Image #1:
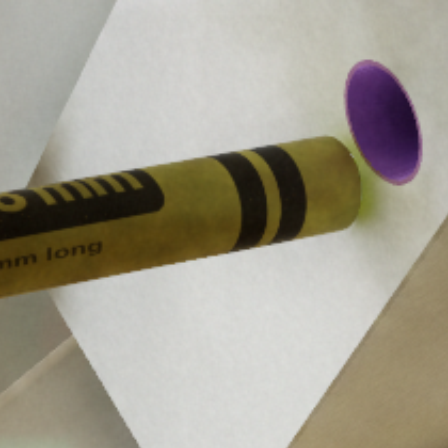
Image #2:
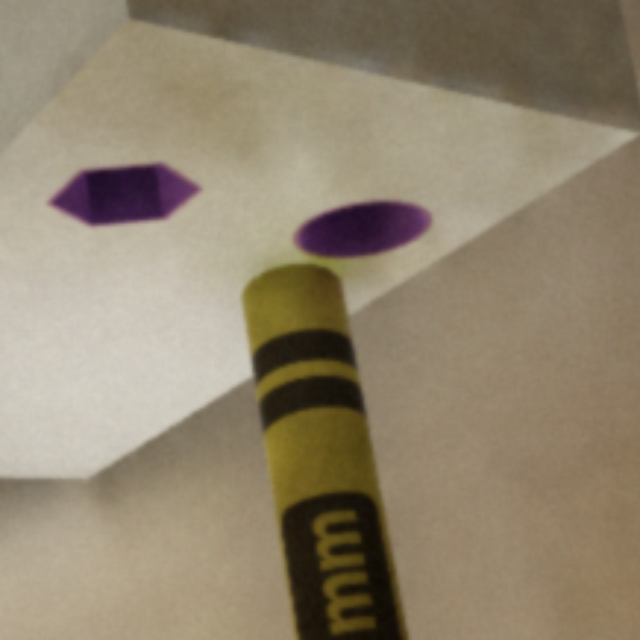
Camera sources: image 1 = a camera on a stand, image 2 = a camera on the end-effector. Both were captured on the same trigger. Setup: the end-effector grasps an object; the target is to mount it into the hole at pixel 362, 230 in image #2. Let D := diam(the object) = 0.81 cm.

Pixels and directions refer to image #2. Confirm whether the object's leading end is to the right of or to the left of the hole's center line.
Left
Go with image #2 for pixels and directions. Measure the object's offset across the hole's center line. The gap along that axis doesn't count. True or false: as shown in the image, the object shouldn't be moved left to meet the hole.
True
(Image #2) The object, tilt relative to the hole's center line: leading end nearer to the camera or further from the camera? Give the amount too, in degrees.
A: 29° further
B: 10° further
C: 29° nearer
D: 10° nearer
B
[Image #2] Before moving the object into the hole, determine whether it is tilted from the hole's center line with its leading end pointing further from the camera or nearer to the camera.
Further
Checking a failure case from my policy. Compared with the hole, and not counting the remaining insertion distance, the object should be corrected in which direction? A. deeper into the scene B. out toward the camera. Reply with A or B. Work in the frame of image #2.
B
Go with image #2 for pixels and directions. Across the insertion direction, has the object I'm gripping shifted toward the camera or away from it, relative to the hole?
It has shifted away from the camera.
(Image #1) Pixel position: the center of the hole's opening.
(383,122)
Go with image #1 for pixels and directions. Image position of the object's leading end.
(334,182)
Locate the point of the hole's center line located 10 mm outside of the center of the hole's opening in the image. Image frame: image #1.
(284,159)
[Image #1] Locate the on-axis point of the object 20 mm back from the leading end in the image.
(139,219)
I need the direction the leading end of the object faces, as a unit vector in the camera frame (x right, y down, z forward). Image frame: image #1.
[0.75, -0.23, 0.61]
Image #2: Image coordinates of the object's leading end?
(291,288)
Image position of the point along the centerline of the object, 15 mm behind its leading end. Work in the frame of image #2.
(320,457)
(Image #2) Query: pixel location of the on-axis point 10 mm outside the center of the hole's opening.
(383,356)
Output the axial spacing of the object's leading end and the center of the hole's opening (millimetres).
0.9 mm
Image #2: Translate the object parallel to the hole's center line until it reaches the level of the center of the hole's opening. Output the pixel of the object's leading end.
(289,278)
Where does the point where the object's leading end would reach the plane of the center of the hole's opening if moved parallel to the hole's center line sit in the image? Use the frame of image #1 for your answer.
(343,179)
